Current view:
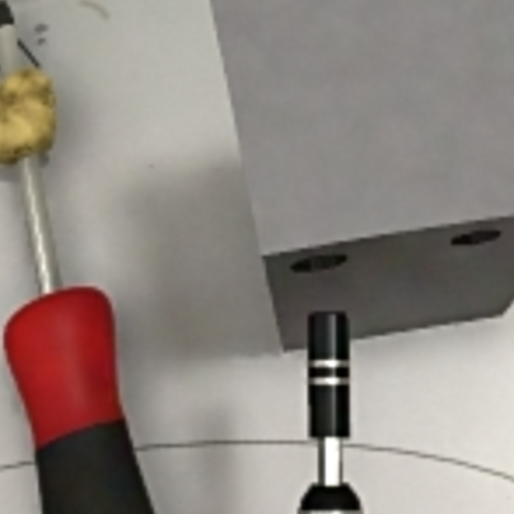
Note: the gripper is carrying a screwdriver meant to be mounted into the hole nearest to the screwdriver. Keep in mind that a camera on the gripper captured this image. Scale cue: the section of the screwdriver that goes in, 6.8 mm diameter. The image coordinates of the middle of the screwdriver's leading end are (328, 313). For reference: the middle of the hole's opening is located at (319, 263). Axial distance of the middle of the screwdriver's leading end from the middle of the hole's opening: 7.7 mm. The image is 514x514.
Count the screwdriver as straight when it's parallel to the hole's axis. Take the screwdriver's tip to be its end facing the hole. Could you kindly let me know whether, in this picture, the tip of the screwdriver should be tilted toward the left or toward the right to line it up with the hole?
The tip should be tilted toward the left.
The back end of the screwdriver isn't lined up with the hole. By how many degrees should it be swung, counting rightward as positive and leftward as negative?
+10°
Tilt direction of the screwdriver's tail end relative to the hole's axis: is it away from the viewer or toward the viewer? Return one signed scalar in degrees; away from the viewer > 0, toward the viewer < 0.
+6
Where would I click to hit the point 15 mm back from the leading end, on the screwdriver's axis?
(329, 409)
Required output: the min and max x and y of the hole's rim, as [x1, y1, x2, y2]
[292, 254, 345, 271]
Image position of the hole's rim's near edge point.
(317, 256)
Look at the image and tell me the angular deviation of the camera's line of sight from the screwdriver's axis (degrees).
84
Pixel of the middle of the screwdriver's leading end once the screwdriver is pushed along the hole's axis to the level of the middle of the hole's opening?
(318, 266)
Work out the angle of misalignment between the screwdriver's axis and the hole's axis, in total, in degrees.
12
